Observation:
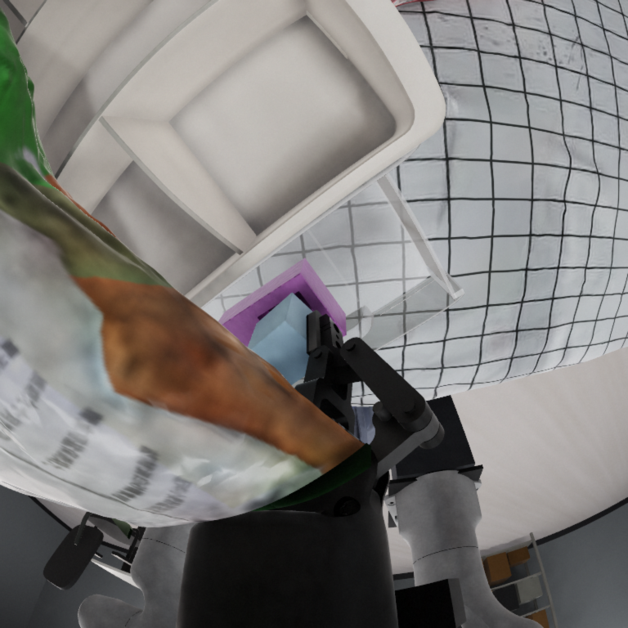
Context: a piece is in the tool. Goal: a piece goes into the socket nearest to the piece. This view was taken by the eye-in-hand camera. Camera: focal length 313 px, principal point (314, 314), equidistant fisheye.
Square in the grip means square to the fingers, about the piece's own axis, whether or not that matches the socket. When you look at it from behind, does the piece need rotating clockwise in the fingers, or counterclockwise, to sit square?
clockwise
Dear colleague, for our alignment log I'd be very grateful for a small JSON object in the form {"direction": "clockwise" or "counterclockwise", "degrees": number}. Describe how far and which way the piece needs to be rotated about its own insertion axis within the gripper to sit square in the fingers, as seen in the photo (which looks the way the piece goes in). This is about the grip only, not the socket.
{"direction": "clockwise", "degrees": 9.4}
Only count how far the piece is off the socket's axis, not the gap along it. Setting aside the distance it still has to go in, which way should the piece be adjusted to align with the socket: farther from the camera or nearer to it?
Farther
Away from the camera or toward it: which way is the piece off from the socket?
toward
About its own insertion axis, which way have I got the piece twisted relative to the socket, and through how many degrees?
Counterclockwise, through 8.7 degrees.
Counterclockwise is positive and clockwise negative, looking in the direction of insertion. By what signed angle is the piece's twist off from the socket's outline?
+8.7°
